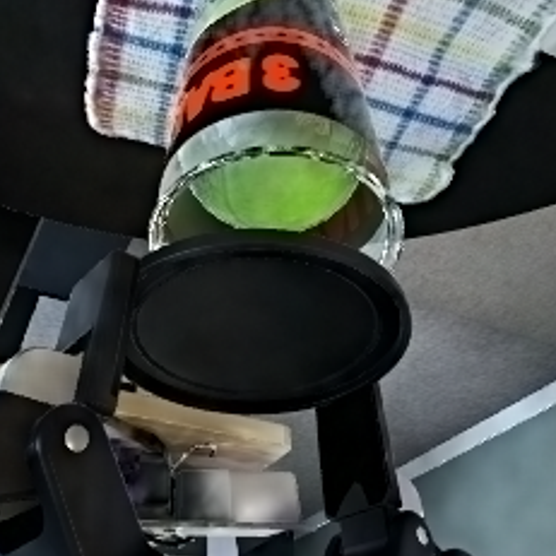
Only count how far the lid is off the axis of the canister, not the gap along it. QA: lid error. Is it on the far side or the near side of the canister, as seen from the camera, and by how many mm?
Far side, 6 mm

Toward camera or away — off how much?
6 mm away from the camera.

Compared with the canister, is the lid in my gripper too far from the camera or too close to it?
It's too far from the camera.

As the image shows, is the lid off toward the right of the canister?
No
